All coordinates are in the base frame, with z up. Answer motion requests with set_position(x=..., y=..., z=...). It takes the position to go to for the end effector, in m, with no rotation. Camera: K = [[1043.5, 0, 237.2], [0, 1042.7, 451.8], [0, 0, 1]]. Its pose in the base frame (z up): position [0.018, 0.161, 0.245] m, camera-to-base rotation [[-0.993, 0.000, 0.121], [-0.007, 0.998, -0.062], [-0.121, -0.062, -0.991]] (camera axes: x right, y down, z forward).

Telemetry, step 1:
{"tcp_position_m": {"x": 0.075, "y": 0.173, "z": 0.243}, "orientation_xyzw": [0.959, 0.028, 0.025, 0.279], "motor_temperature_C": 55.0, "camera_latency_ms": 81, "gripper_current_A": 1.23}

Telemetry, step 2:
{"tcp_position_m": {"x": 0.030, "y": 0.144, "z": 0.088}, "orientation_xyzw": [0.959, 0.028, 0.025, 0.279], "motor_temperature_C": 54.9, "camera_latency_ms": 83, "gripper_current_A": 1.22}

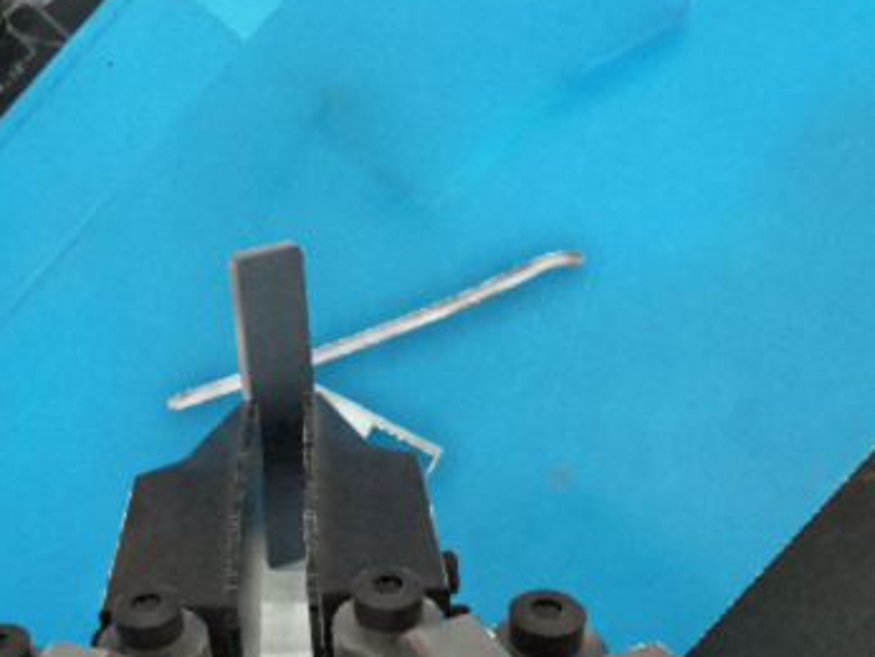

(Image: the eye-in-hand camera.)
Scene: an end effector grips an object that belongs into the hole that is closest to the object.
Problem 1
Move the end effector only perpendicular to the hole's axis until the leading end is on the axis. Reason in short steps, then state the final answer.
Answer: Now at {"x": 0.030, "y": 0.144, "z": 0.088}
Move by {"x": 0.002, "y": 0.002, "z": 0.004}
x: 0.030 + 0.002 = 0.032
y: 0.144 + 0.002 = 0.146
z: 0.088 + 0.004 = 0.092
=> set_position(x=0.032, y=0.146, z=0.092)
